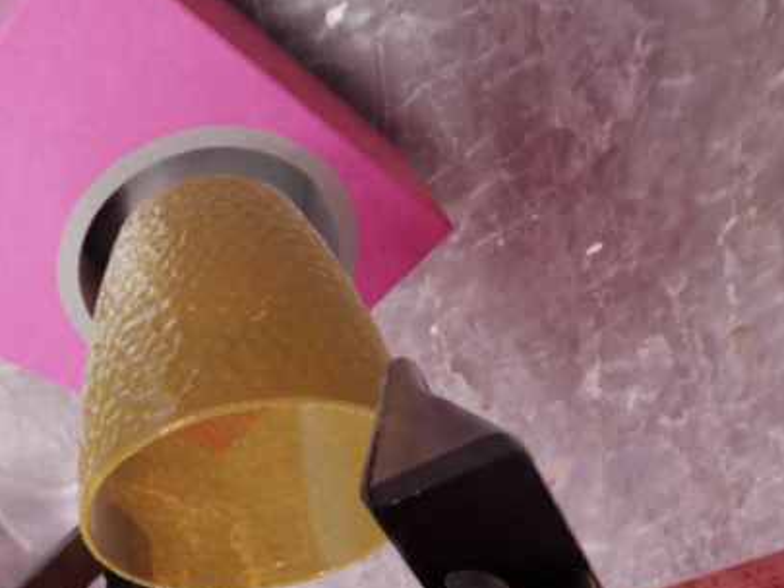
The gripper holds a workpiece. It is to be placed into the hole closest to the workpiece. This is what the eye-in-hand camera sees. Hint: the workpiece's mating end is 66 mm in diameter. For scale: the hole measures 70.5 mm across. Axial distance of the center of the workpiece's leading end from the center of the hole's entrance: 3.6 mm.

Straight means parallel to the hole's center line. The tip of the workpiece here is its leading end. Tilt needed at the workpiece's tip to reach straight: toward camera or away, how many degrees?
Away, 6°

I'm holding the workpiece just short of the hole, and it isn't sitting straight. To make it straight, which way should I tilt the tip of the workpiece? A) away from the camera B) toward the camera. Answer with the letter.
A

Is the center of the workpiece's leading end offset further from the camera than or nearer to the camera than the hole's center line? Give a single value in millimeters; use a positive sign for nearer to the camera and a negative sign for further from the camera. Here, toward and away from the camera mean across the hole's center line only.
+8

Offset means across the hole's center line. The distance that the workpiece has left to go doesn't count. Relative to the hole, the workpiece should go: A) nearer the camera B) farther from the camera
B

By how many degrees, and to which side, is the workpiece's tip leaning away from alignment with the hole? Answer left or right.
6 degrees, right

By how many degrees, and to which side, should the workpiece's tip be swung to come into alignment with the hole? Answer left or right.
6 degrees, left
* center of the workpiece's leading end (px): (212, 251)
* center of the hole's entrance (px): (213, 269)
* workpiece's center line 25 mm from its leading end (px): (225, 321)
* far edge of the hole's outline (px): (245, 361)
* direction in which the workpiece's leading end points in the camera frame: [-0.16, -0.78, 0.60]
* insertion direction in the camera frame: [-0.24, -0.68, 0.69]
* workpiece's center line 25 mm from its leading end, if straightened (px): (232, 309)
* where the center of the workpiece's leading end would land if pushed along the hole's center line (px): (210, 243)
